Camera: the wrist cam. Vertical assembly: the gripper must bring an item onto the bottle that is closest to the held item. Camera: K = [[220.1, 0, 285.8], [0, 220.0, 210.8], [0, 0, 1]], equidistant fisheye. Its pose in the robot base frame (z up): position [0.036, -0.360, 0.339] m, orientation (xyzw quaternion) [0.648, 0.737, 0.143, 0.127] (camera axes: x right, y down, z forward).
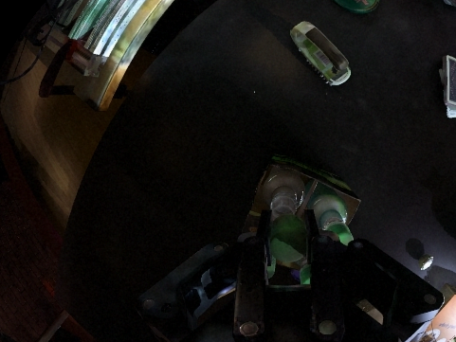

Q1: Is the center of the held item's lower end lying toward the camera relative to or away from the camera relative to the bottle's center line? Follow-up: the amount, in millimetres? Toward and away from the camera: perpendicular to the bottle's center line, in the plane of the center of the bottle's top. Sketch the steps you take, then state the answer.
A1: Leading end at (288, 229), bottle at (282, 215)
Gap along the axis ≈ 29.4 mm
Pushed straight on, it lands at (288, 213)
Its miss has a component of 2.4 px toward the camera
Scale that way ≈ 1.1 px/mm
Offset = 2.4 / 1.1 = 2.2 mm
Answer: Toward, 2.2 mm

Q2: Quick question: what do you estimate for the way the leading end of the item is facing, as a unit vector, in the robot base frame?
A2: [-0.07, -0.01, -1.00]

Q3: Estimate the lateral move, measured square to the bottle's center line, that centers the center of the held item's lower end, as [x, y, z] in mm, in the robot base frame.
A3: [2.6, -4.0, 0.0]

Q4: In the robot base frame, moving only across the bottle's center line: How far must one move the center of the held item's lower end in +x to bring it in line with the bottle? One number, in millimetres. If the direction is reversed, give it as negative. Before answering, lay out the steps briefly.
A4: Move right ≈ -4.2 mm, along [-0.11, 0.99, 0.00]
Move away from the camera ≈ 2.2 mm, along [0.99, 0.11, 0.00]
x: -4.2 × -0.11 + 2.2 × 0.99 = 2.6 mm
Answer: +2.6
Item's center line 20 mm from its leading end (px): (288, 245)
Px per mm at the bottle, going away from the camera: 1.1
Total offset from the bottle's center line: 4.7 mm
